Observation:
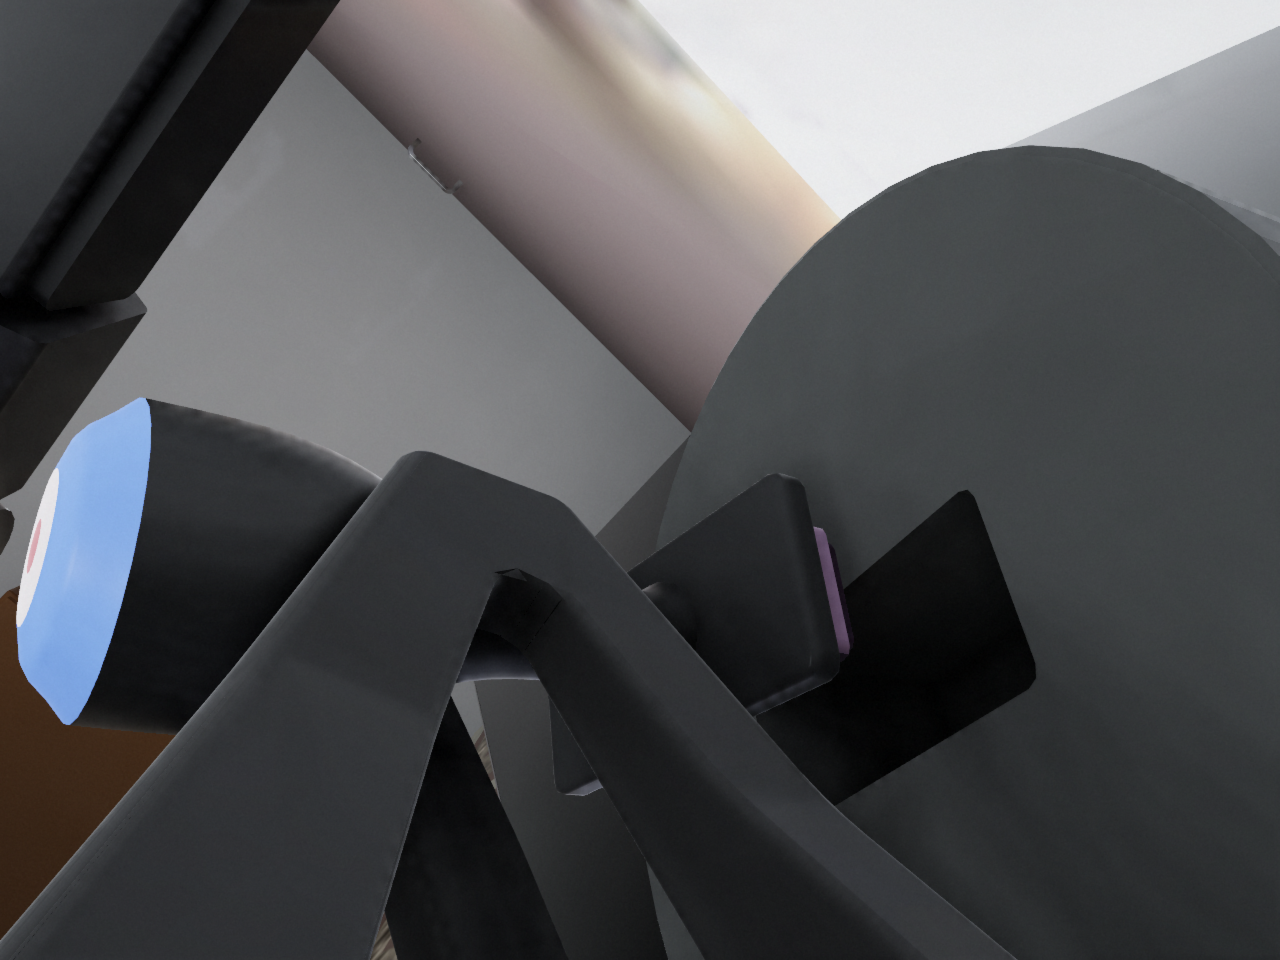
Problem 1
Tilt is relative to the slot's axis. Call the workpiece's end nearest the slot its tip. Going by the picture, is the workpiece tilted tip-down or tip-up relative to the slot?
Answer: tip-down

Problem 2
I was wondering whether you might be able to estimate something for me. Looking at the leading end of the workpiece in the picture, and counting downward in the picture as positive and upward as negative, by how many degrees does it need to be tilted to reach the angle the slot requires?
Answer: -3°

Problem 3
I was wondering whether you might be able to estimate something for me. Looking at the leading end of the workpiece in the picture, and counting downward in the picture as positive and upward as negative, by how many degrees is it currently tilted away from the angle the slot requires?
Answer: +3°

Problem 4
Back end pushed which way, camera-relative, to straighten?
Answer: Away from the camera.

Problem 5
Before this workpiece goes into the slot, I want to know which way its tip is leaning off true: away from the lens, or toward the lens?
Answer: Away from the lens

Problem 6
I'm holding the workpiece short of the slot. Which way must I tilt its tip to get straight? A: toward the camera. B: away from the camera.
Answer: A

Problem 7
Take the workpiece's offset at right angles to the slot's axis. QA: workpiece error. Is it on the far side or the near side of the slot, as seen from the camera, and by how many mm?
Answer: Far side, 6.5 mm

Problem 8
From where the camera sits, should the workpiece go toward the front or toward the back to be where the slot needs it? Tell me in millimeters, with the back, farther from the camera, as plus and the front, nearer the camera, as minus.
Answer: -6.5 mm

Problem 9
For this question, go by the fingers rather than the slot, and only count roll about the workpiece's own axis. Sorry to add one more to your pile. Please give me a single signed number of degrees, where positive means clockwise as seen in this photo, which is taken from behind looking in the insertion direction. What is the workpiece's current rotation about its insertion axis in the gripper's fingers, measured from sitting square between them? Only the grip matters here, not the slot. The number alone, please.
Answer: 20

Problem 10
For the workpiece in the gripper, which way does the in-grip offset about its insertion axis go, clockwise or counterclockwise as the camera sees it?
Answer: clockwise

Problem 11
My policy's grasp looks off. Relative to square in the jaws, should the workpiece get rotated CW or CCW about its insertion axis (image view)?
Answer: CCW

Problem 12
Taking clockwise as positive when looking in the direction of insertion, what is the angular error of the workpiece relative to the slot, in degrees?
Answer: 5°
